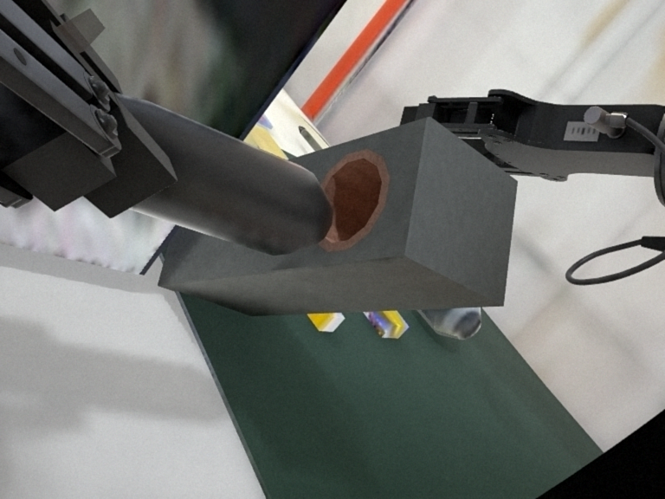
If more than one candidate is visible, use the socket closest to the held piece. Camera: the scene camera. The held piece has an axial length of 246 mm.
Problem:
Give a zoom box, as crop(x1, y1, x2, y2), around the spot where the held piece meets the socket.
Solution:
crop(140, 100, 450, 410)
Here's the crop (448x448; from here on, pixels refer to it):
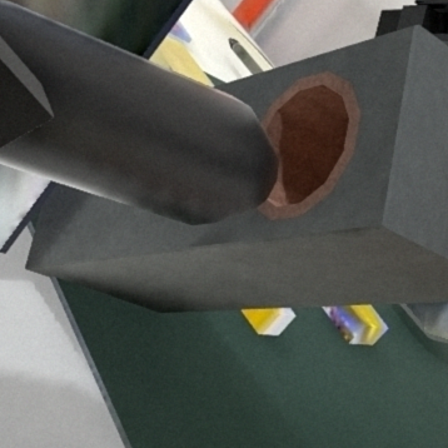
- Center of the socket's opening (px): (299, 145)
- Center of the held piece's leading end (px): (252, 175)
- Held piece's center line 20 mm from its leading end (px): (167, 144)
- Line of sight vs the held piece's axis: 49.8 deg
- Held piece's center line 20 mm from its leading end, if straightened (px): (166, 133)
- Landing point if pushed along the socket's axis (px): (278, 188)
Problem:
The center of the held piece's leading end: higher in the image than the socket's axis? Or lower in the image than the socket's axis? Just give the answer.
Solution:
Lower
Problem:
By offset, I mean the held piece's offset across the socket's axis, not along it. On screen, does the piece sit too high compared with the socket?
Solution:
No
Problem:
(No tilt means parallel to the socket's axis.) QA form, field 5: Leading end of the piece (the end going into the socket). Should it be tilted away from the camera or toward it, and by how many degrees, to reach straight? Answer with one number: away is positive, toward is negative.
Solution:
-4.6°
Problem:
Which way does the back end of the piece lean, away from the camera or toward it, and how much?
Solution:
Toward the camera, 4.6 degrees.
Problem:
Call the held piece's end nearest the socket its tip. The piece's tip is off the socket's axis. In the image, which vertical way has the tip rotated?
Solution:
Up
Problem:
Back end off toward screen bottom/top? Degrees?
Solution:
Toward screen bottom, 4.5°
